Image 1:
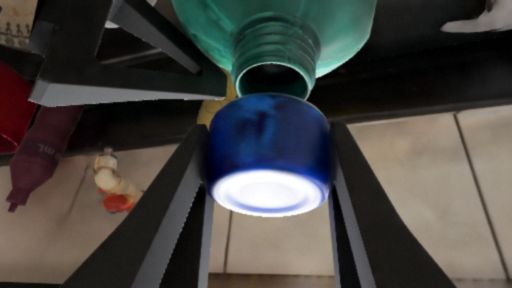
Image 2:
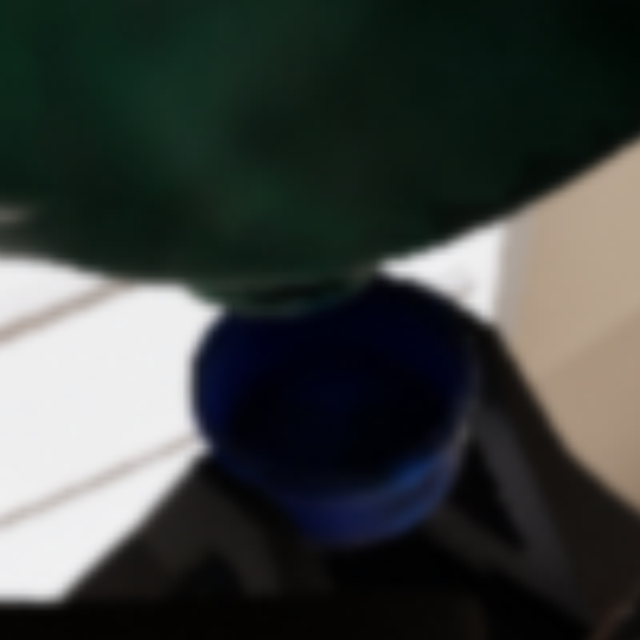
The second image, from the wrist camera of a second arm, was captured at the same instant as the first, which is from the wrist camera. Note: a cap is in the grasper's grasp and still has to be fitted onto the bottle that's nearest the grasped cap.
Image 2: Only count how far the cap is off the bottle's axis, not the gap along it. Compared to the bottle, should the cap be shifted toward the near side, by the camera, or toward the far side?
Toward the far side, 4.9 mm.

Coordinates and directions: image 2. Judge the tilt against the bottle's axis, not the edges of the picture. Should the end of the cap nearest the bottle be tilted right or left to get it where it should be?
right

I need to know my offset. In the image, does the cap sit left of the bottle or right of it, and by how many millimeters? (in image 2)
Right of it, 5.6 mm

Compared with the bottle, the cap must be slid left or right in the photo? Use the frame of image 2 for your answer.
Left
